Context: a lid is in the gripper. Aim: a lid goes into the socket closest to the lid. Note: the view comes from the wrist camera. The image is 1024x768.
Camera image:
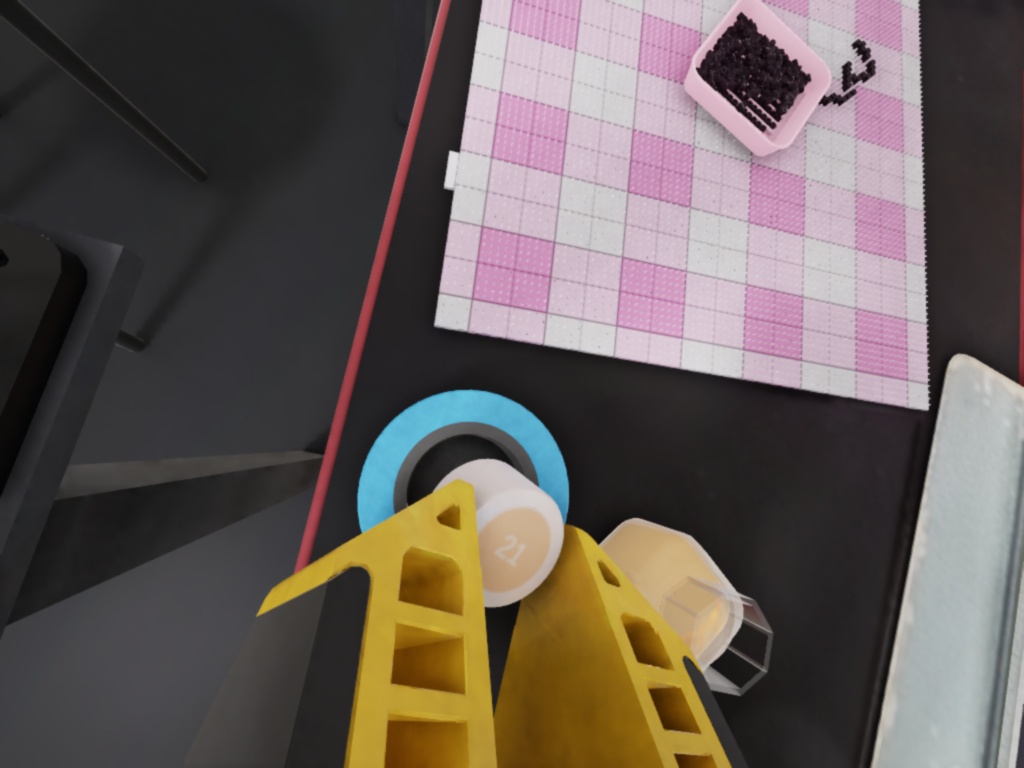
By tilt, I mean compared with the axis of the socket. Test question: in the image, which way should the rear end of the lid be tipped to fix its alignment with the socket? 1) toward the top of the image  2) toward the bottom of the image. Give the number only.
1

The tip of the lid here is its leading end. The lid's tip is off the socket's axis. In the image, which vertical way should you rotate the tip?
Down

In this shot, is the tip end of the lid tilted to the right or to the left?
It's tilted to the left.

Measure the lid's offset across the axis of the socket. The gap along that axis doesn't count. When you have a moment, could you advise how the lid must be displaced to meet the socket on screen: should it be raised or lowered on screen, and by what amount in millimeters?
Raised, 2.9 mm

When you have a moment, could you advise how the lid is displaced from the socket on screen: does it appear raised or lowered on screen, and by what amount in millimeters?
Lowered, 2.9 mm
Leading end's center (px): (477,511)
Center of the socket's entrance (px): (468,495)
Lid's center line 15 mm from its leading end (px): (504,541)
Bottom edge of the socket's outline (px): (468,558)
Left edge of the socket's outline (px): (406,496)
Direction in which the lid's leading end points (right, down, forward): [-0.47, -0.20, 0.86]

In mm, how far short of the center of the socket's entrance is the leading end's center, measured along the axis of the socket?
Hard to tell from nearly end-on: about 6 to 20 mm. A side view would help.
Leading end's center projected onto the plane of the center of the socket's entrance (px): (471,505)
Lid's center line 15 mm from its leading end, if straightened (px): (487,521)
